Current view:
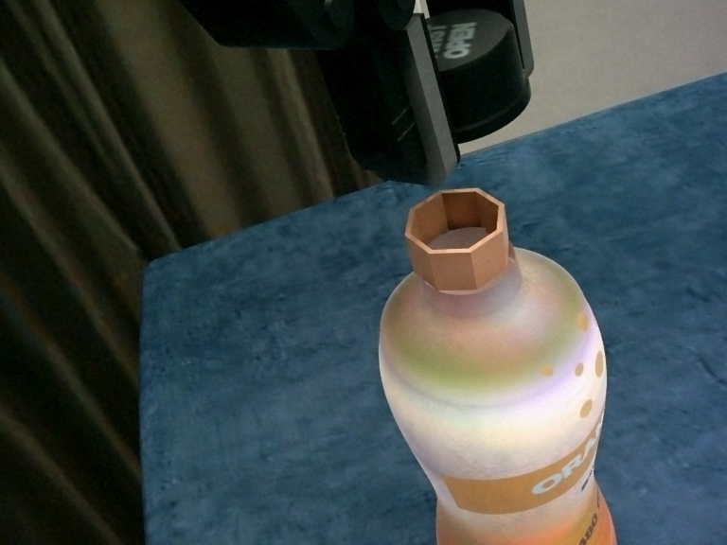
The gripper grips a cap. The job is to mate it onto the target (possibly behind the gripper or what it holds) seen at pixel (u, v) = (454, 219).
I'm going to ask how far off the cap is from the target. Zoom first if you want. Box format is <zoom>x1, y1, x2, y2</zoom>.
<zoom>357, 0, 727, 370</zoom>
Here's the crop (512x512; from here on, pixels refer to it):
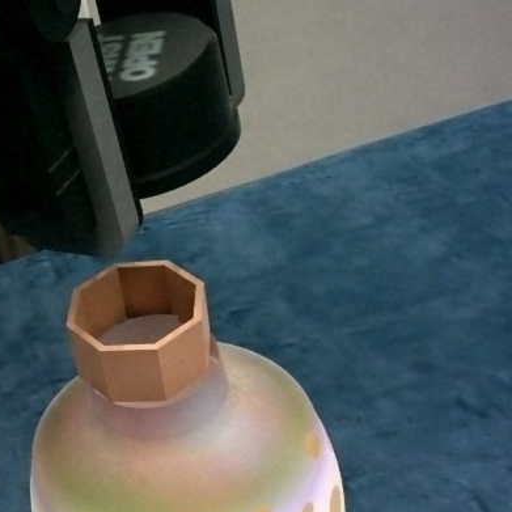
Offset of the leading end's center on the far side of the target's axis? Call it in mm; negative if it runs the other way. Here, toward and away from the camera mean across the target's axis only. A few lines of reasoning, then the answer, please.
Leading end at (143, 147), target at (135, 303)
Gap along the axis ≈ 35.1 mm
Pushed straight on, it lands at (167, 304)
Its miss has a component of 6.3 px towards the camera
Scale that way ≈ 3.4 px/mm
Offset = 6.3 / 3.4 = 1.9 mm
So: -1.9
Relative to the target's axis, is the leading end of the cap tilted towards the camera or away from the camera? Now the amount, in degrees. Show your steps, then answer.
If it were straight, the cap would be seen about 58° from end-on
It's seen about 61° from end-on
Its top leans 61 - 58 = 3° away from the camera, so its leading end points towards the camera
So: 3 deg towards
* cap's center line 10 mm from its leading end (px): (129, 94)
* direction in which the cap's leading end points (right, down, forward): [0.29, 0.74, 0.61]
